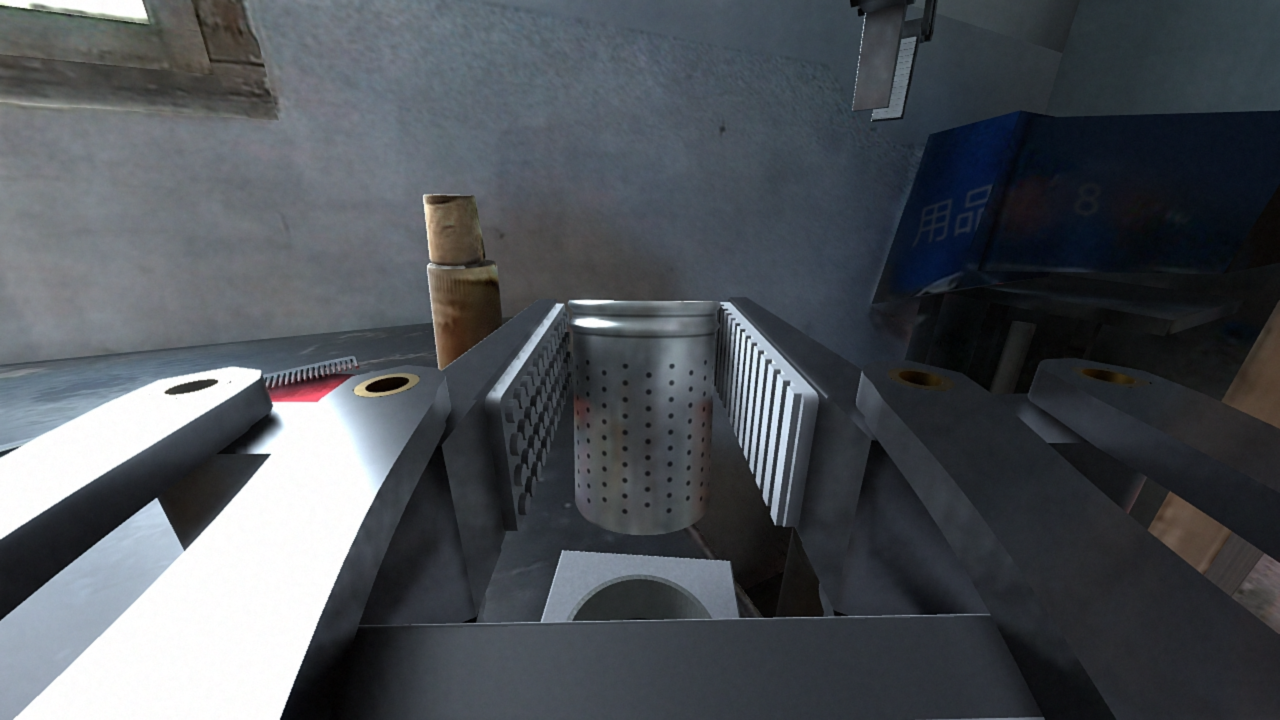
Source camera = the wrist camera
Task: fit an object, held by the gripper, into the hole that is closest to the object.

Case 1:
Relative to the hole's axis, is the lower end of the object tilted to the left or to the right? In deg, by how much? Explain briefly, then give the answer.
Lower end at (642, 502)
50 mm back along its center line: (644, 316)
If it were straight, that would be at (645, 324)
The difference has a component of 1.9 px to the left
At about 4.19 px/mm, that's 1.9 / 4.19 = 0.5 mm
Its rear end leans asin(0.5 / 50) = 1° that way, so its lower end points to the right
Answer: right, 1 degree
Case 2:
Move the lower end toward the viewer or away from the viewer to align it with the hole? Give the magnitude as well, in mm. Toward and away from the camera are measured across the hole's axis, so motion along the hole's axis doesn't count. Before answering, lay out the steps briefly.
Lower end at (642, 502), hole at (639, 643)
Gap along the axis ≈ 37.0 mm
Pushed straight in, it lands at (640, 599)
Its miss has a component of 43.8 px away from the viewer
Scale that way ≈ 3.31 px/mm
Offset = 43.8 / 3.31 = 13.2 mm
Answer: toward, 13.2 mm
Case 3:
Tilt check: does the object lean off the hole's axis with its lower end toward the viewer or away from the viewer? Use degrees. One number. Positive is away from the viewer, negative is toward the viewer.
-14
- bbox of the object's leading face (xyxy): [576, 475, 708, 539]
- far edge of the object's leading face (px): (642, 474)
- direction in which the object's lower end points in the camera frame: [-0.01, 0.99, 0.14]
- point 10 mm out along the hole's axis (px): (640, 618)
